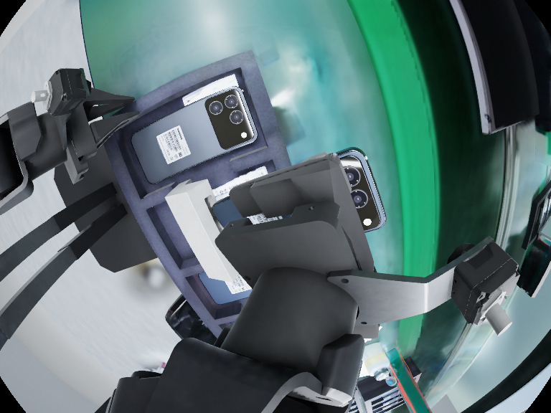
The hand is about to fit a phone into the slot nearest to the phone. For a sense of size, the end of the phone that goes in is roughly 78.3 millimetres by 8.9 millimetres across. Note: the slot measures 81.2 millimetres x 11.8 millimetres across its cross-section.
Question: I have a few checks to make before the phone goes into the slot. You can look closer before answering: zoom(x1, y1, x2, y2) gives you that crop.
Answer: zoom(160, 100, 410, 350)
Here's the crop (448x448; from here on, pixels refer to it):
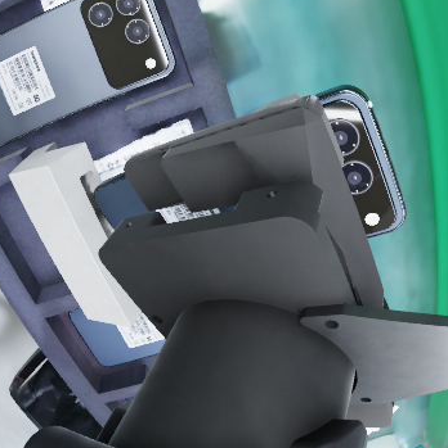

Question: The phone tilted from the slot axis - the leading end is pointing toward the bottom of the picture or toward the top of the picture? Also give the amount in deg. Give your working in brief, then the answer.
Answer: Leading end at (125, 238)
50 mm back along its center line: (189, 219)
If it were straight, that would be at (191, 237)
The difference has a component of 18.0 px toward the top of the picture
At about 1.82 px/mm, that's 18.0 / 1.82 = 9.9 mm
Its rear end leans asin(9.9 / 50) = 11° that way, so its leading end points toward the bottom of the picture
So: Down, 11 degrees

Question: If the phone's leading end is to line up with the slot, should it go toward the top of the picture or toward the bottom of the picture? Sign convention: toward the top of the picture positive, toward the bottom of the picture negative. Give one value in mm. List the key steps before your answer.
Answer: Leading end at (125, 238), slot at (112, 231)
Gap along the axis ≈ 4.8 mm
Pushed straight in, it lands at (119, 238)
Its miss has a component of 7.2 px toward the bottom of the picture
Scale that way ≈ 1.6 px/mm
Offset = 7.2 / 1.6 = 4.5 mm
So: 4.5

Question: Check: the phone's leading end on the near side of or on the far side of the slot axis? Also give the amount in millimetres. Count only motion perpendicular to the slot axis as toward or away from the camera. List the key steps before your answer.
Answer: Leading end at (125, 238), slot at (112, 231)
Gap along the axis ≈ 4.8 mm
Pushed straight in, it lands at (119, 238)
Its miss has a component of 7.5 px to the far side
Scale that way ≈ 1.13 px/mm
Offset = 7.5 / 1.13 = 6.6 mm
So: Far side, 6.6 mm

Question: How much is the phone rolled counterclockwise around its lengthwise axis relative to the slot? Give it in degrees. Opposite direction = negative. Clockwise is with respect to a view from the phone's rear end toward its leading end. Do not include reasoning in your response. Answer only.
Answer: 6
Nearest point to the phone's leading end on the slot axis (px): (117, 231)
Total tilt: 11 degrees
